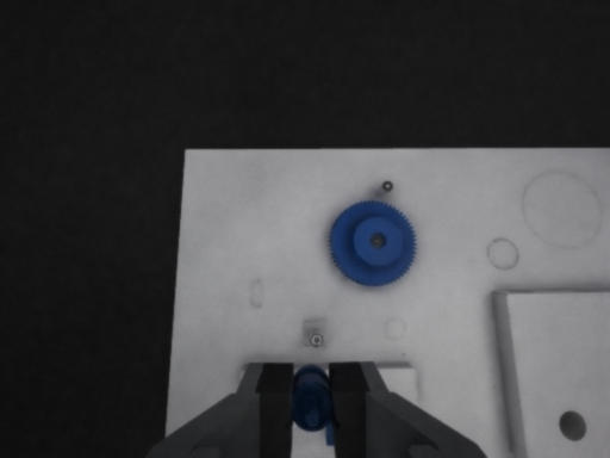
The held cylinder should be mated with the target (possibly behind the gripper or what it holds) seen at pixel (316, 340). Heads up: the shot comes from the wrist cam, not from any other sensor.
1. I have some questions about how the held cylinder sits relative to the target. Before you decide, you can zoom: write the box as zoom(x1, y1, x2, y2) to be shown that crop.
zoom(190, 268, 380, 458)
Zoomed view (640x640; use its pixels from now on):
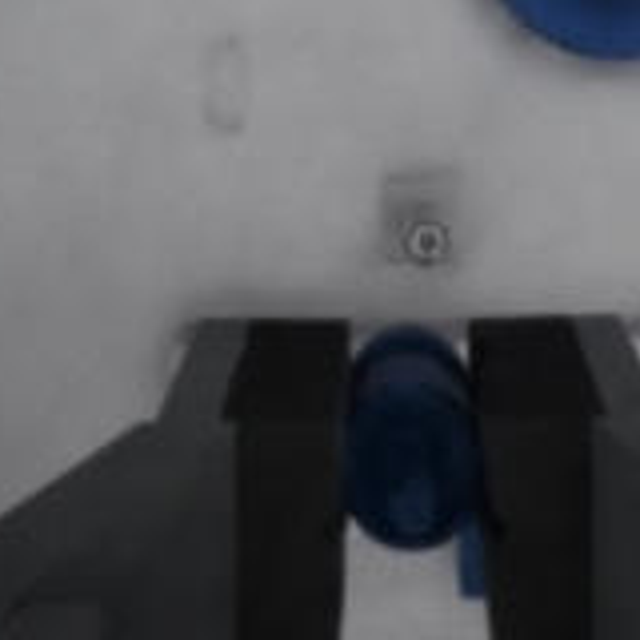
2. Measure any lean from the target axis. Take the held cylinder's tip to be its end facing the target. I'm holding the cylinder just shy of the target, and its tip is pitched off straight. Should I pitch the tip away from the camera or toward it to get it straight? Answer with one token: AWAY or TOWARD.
TOWARD
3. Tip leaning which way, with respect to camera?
Away from the camera.
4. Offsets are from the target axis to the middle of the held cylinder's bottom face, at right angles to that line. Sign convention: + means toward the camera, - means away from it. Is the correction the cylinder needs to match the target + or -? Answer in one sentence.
The correction is -.
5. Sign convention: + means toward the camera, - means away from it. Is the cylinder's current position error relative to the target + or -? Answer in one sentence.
The error is +.
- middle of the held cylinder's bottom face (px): (407,398)
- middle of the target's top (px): (427,244)
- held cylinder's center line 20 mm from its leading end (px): (410,494)
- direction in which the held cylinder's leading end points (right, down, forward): [0.01, 0.24, 0.97]
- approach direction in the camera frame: [-0.01, 0.15, 0.99]
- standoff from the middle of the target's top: 69.2 mm
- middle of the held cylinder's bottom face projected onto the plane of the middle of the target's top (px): (395,218)
